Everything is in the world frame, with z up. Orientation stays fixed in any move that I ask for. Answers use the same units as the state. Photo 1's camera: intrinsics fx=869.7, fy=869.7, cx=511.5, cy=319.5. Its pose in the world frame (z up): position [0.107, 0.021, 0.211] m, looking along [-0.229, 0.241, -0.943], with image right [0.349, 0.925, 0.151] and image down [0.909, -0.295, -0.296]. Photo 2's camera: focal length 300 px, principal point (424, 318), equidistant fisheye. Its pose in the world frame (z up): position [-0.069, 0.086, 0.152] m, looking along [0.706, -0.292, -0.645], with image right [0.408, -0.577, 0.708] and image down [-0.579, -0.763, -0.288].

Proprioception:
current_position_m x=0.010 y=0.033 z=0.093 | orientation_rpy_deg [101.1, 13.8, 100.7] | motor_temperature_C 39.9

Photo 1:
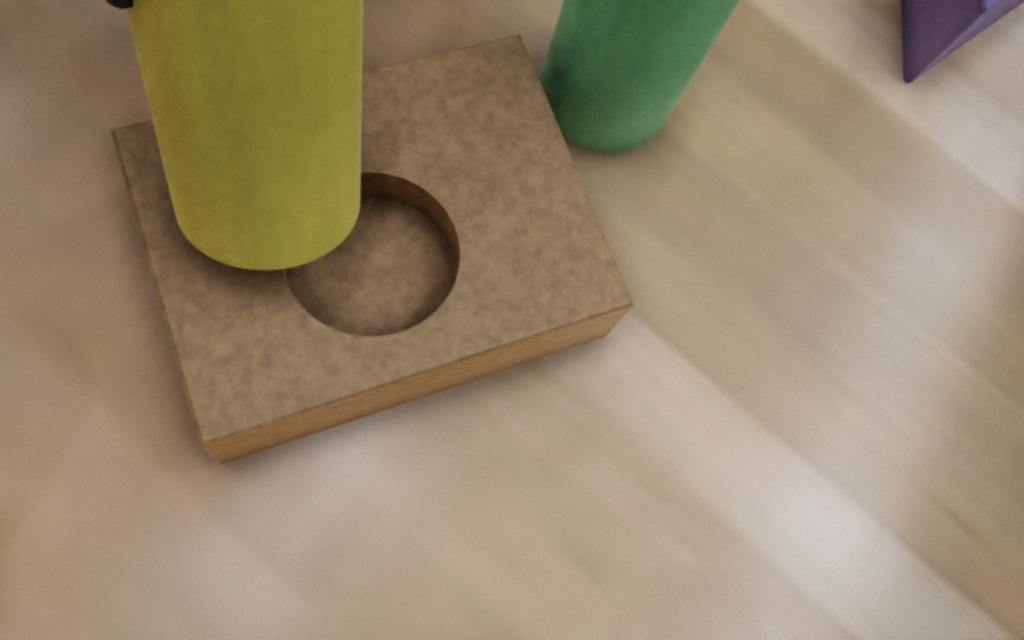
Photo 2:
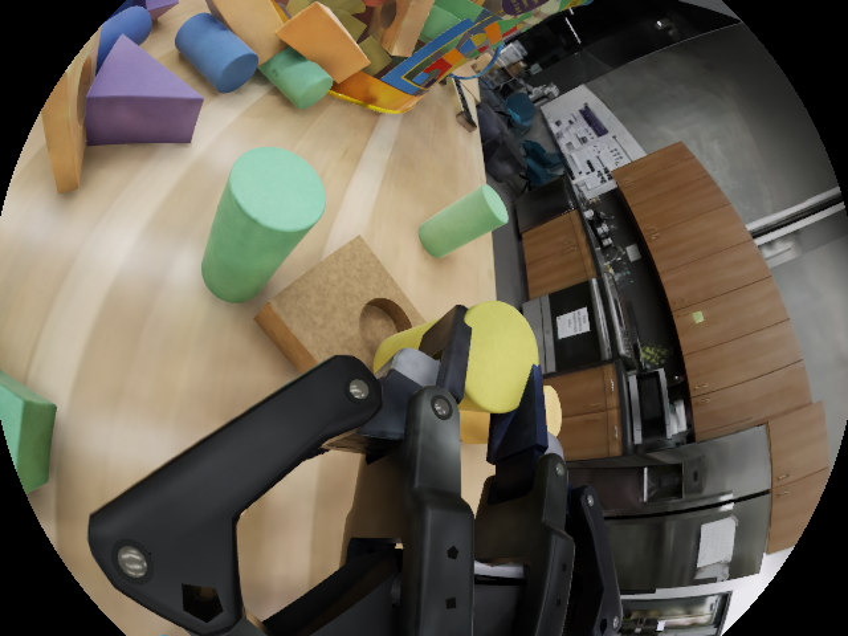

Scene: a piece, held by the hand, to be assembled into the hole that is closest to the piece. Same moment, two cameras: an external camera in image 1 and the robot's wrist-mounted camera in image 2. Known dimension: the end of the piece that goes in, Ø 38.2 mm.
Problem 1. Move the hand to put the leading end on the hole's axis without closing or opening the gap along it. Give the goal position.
x=0.024 y=0.051 z=0.093
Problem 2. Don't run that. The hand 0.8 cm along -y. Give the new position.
x=0.010 y=0.025 z=0.093
